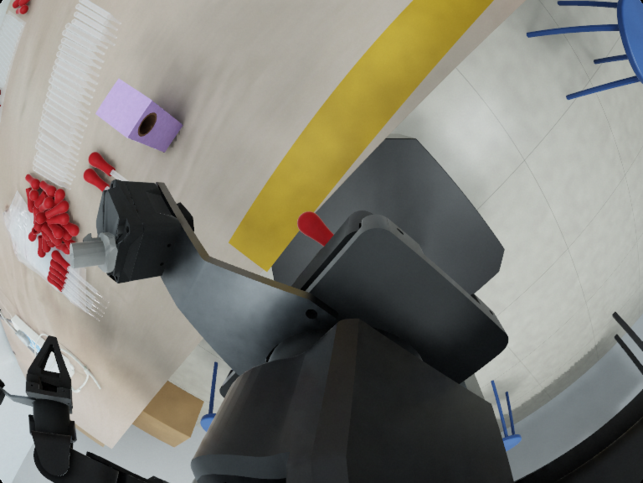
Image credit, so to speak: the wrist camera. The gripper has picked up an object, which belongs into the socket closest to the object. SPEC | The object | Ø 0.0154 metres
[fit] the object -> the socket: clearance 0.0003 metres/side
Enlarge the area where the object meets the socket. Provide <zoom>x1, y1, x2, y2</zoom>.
<zoom>80, 10, 330, 260</zoom>
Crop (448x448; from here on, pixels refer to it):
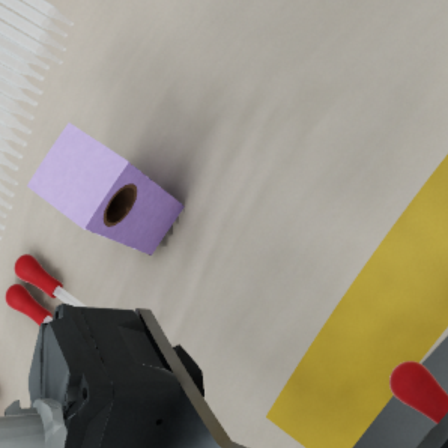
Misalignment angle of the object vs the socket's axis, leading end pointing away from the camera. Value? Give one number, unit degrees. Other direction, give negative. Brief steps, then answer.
If it were straight, the object would be seen about 96° from end-on
It's seen about 78° from end-on
Its rear end leans 96 - 78 = 18° nearer to the camera, so its leading end points further from the camera
Final answer: 18
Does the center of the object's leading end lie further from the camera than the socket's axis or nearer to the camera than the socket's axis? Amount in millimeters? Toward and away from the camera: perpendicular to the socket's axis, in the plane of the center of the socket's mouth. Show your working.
Leading end at (394, 368), socket at (120, 205)
Gap along the axis ≈ 128.0 mm
Pushed straight in, it lands at (132, 186)
Its miss has a component of 0.7 px nearer to the camera
Scale that way ≈ 1.19 px/mm
Offset = 0.7 / 1.19 = 0.6 mm
Final answer: 0.6 mm nearer
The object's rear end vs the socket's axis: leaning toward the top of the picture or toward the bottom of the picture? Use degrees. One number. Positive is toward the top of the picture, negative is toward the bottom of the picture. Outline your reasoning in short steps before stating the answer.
Leading end at (394, 368)
20 mm back along its center line: (435, 403)
If it were straight, that would be at (437, 399)
The difference has a component of 5.6 px toward the bottom of the picture
At about 2.69 px/mm, that's 5.6 / 2.69 = 2.1 mm
Its rear end leans asin(2.1 / 20) = 6° that way, so its leading end points toward the top of the picture
Final answer: -6
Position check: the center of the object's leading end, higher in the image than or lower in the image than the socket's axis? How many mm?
8.7 mm higher
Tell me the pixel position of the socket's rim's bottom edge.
(109, 222)
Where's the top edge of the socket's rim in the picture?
(132, 188)
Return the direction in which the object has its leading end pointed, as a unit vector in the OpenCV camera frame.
[-0.75, -0.65, 0.08]
